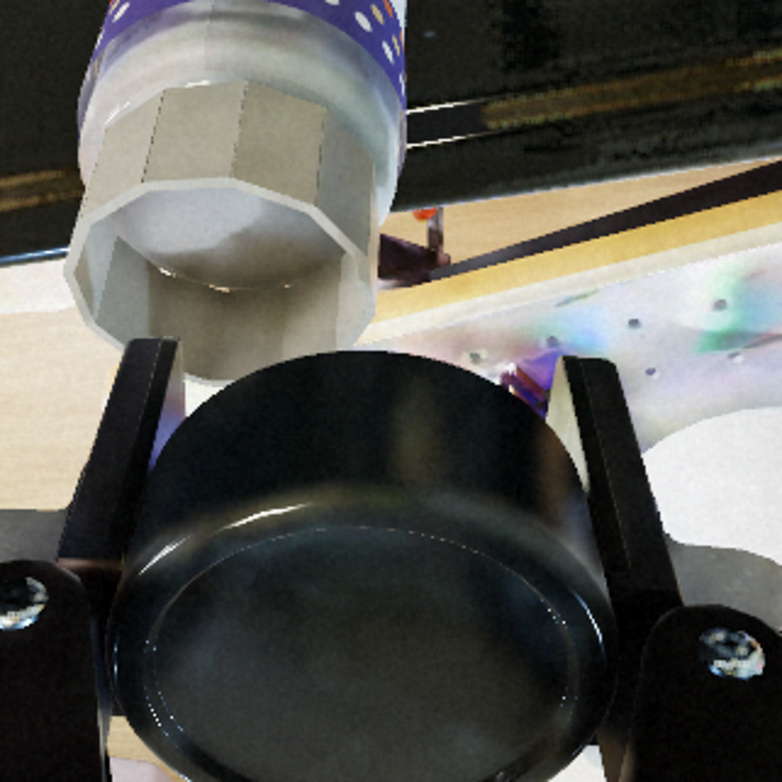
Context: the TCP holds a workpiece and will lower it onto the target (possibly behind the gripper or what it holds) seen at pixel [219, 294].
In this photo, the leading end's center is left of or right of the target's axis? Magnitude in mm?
19.2 mm right

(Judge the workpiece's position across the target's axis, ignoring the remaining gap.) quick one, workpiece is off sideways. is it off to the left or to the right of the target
to the right

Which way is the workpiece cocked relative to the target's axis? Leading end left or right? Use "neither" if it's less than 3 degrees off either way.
neither

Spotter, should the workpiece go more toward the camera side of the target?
No

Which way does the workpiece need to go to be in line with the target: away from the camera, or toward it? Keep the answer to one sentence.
It needs to go away from the camera.

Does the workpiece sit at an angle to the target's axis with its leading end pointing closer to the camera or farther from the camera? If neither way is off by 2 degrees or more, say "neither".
farther

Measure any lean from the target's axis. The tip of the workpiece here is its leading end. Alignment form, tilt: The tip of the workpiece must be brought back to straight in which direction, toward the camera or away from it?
The tip must be brought back 18° toward the camera.
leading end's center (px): (366, 524)
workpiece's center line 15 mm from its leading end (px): (362, 635)
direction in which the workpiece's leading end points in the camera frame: [0.09, -0.54, 0.84]

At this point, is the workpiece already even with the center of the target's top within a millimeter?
no
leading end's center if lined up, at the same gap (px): (181, 524)
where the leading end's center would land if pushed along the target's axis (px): (376, 288)
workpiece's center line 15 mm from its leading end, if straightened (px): (360, 663)
